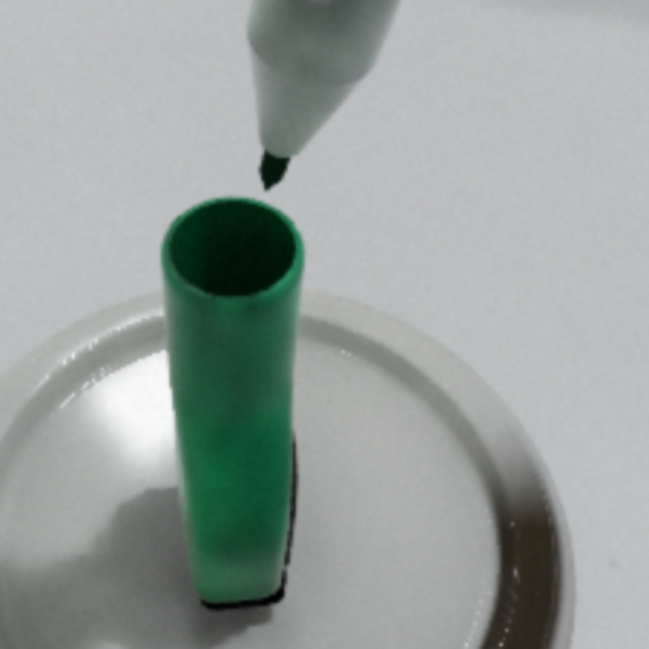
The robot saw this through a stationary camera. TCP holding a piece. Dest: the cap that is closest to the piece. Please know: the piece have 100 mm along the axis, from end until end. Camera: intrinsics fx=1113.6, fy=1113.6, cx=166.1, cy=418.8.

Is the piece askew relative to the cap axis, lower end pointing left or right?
left
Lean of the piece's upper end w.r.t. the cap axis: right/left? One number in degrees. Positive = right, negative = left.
10
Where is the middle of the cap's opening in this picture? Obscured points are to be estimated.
[232, 247]
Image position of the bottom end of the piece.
[265, 192]
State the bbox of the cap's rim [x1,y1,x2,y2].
[169, 200, 295, 297]
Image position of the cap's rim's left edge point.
[169, 246]
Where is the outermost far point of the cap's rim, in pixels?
[234, 200]
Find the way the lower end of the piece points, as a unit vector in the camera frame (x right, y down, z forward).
[-0.13, 0.49, 0.86]
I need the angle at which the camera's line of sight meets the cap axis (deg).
41°
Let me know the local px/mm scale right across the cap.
13.5
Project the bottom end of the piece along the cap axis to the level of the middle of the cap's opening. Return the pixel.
[263, 243]
